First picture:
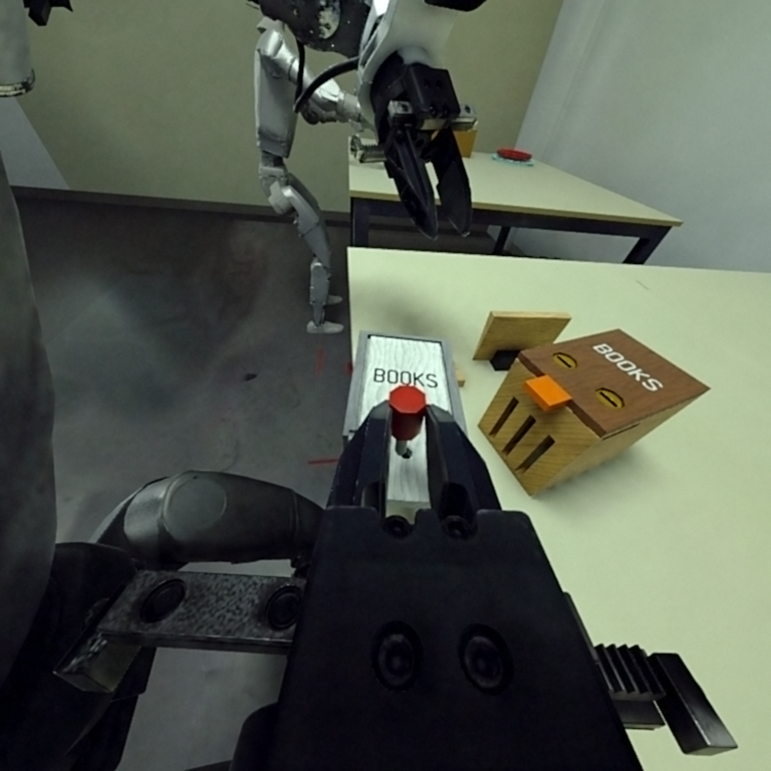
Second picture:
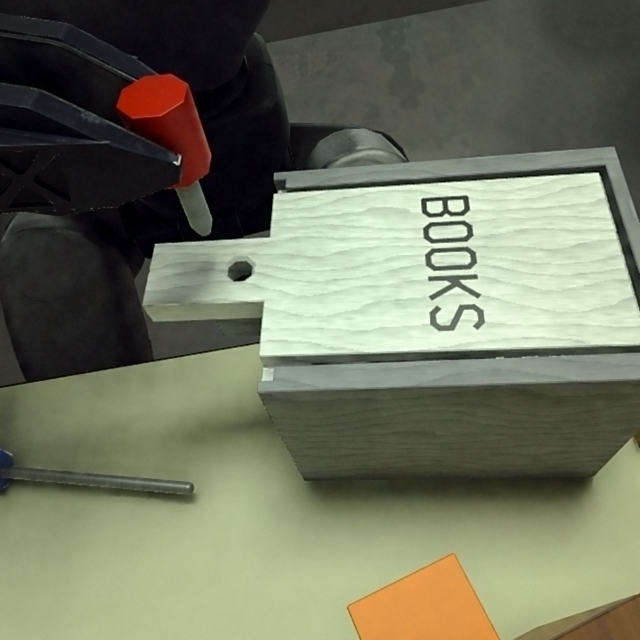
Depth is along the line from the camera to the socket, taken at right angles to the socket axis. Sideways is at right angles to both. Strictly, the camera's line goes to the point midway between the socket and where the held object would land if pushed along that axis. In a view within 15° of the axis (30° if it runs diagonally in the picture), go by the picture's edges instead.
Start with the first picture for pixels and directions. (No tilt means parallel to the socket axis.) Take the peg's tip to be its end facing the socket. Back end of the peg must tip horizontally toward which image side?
Right
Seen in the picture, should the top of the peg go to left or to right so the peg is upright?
right
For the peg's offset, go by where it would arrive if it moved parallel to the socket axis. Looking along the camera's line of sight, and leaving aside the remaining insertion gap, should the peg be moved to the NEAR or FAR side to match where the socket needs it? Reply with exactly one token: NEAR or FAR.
FAR
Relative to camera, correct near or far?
Far
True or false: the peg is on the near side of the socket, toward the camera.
True
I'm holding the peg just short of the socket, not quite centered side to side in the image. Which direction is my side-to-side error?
Leftward.
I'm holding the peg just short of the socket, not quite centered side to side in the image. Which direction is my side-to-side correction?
Rightward.
